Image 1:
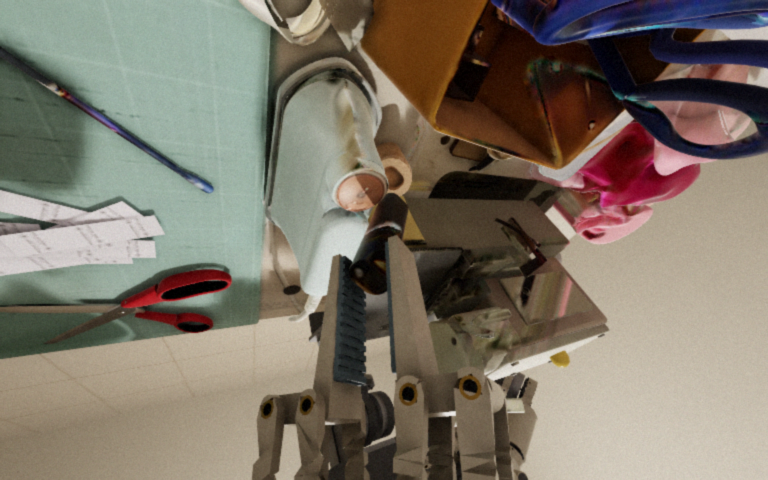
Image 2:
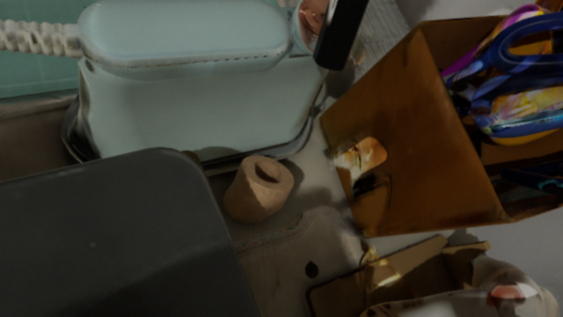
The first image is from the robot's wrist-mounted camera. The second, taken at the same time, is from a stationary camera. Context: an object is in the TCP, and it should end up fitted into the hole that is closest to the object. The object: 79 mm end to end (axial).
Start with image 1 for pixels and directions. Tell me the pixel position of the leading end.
[393, 205]

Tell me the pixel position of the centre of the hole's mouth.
[391, 178]

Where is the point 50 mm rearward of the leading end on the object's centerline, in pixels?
[381, 245]

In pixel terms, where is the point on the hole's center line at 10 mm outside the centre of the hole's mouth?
[391, 180]

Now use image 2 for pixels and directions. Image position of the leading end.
[327, 63]

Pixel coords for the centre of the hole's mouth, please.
[268, 171]

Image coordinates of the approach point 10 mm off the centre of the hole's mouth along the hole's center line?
[273, 159]

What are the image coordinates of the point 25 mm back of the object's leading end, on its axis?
[343, 15]

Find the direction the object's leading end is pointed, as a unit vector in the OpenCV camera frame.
[-0.24, 0.80, 0.54]

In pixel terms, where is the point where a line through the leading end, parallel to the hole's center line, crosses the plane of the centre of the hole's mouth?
[274, 178]

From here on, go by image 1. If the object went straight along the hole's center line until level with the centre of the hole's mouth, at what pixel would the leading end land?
[398, 180]

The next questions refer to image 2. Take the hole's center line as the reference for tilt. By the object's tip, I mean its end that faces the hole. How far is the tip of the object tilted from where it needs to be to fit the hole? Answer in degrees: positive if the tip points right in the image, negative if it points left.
+7°

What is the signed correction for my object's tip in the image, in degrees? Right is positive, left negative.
-7°

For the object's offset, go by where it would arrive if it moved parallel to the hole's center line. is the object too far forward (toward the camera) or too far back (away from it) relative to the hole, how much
too far forward, 4.2 mm

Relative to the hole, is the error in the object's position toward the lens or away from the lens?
Toward the lens
